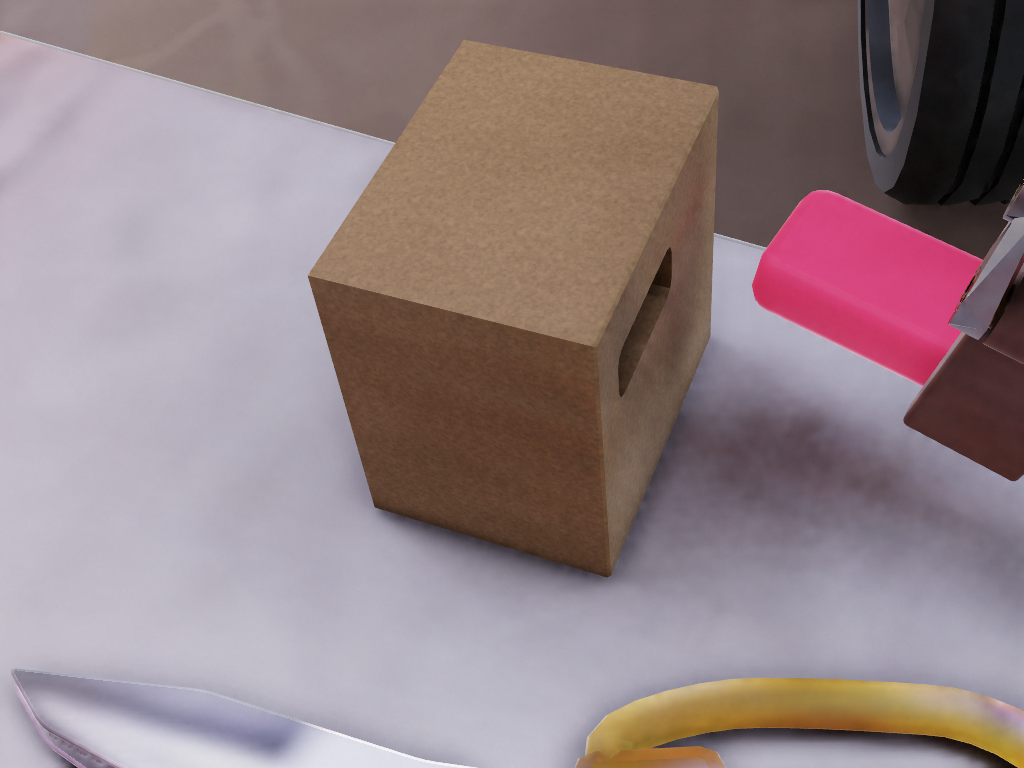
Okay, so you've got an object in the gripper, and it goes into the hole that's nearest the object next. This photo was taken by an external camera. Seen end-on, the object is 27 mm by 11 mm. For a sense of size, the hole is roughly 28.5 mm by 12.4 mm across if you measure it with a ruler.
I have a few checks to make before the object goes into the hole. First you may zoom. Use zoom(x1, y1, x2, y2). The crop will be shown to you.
zoom(444, 0, 1024, 580)
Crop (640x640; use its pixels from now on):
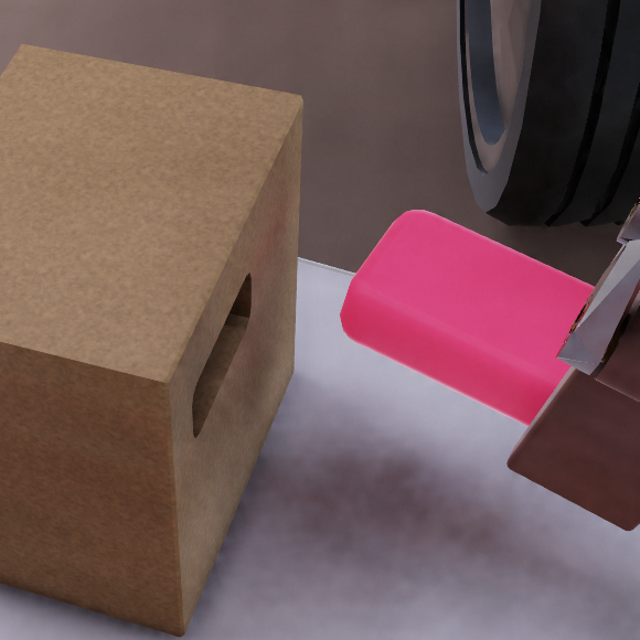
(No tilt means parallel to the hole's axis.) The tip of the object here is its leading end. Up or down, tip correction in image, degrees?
Down 13°
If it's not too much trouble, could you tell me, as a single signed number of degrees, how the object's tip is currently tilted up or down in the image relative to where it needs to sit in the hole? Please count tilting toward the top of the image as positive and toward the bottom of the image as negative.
+13°
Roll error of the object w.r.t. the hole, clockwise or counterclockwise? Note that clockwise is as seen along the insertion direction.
clockwise
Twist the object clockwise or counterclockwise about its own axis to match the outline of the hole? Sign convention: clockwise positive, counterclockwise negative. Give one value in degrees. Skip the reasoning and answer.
-6
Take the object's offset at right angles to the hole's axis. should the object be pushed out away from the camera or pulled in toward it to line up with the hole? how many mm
pulled in toward the camera, 15.3 mm
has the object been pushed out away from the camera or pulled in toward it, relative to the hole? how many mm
pushed out away from the camera, 15.3 mm
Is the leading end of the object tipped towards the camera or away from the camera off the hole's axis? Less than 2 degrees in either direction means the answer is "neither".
neither
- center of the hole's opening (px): [222, 354]
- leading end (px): [367, 263]
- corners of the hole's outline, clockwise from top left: [251, 265], [251, 318], [193, 446], [191, 394]
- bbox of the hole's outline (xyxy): [191, 265, 251, 446]
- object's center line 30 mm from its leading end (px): [539, 344]
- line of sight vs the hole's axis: 77 degrees
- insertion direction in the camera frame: [-0.92, -0.24, 0.30]
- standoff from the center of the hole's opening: 1.65 cm
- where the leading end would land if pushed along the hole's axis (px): [270, 242]
